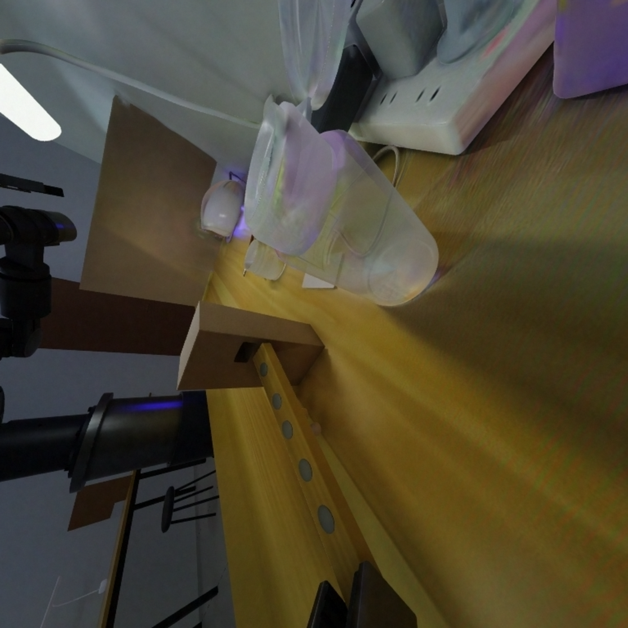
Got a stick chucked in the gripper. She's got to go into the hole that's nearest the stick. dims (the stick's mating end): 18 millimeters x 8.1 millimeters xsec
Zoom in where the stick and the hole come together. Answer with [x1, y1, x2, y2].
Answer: [180, 310, 330, 460]
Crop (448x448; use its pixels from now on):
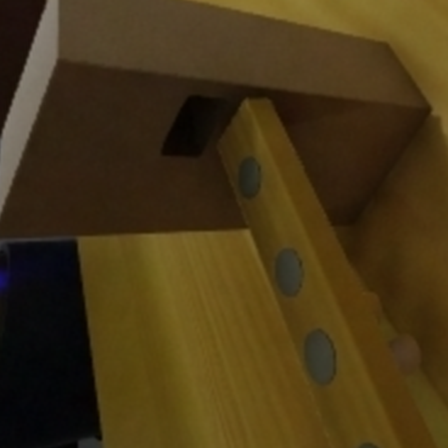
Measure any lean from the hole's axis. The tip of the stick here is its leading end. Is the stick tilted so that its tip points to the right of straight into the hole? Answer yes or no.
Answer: no
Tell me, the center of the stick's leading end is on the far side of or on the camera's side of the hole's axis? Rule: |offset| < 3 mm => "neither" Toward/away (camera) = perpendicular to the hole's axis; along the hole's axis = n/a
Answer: neither
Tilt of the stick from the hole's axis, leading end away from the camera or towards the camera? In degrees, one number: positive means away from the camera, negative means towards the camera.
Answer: -8
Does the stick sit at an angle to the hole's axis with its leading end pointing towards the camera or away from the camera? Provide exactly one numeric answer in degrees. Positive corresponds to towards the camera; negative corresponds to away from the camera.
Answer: 8
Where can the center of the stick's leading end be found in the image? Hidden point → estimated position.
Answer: (242, 121)
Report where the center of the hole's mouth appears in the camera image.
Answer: (193, 127)
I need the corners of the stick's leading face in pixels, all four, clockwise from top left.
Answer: (244, 97), (270, 98), (241, 143), (215, 145)
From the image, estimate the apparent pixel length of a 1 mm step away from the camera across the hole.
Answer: 2.7
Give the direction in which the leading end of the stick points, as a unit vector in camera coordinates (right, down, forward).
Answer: [-0.49, -0.64, 0.59]
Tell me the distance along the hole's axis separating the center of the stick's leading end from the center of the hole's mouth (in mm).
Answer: 3.0 mm
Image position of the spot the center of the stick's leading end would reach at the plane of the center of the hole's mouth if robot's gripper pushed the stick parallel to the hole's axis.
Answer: (240, 113)
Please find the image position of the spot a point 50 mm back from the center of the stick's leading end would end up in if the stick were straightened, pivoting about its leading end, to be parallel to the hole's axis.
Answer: (300, 297)
